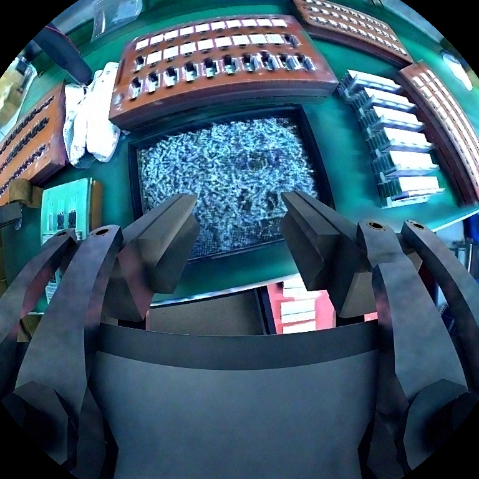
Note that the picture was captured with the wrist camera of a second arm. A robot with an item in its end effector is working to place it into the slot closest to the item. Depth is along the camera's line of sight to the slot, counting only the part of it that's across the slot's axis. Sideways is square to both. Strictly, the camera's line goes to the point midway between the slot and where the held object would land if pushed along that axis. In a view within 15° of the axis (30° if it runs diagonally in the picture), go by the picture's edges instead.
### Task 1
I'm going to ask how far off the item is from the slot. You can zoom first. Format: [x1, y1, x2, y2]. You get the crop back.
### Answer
[0, 160, 100, 260]
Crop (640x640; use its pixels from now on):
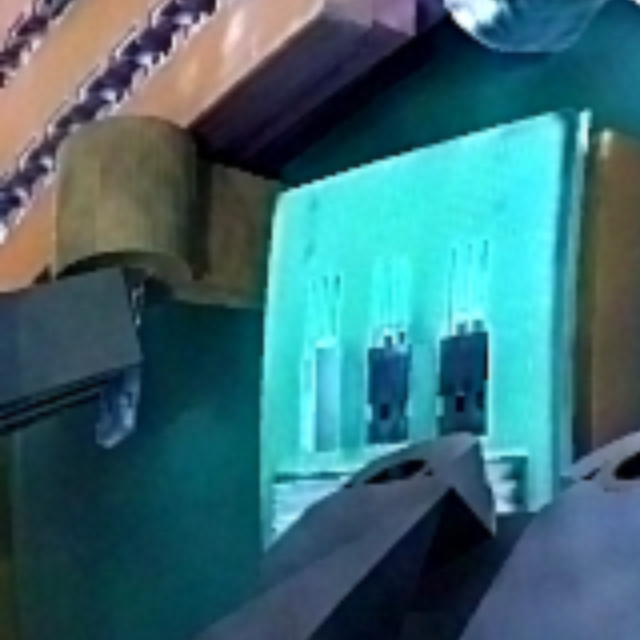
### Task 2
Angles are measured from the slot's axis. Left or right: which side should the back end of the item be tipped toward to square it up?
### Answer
Right
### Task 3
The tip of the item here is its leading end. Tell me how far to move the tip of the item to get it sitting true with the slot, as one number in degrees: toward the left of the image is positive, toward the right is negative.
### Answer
12°
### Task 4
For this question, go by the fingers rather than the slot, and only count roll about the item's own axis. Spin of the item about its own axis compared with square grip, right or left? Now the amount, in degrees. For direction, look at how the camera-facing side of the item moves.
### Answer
Can't tell exactly from this view: probably between 6 degrees left and 29 degrees right. I'd look again from closer, or from another side.
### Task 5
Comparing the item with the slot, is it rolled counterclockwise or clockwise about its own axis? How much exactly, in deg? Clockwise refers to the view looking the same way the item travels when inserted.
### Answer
Hard to tell from this view: probably between 25 degrees clockwise and 10 degrees counterclockwise. A closer look or another angle would help.
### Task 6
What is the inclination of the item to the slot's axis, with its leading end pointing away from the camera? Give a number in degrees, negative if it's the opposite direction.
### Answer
4
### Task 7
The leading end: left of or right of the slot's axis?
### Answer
Right
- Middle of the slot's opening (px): [122, 282]
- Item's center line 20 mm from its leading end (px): [123, 368]
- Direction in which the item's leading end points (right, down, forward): [-0.21, -0.96, 0.20]
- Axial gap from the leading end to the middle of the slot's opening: 2.7 mm
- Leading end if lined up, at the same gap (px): [122, 292]
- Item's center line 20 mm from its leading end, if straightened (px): [137, 370]
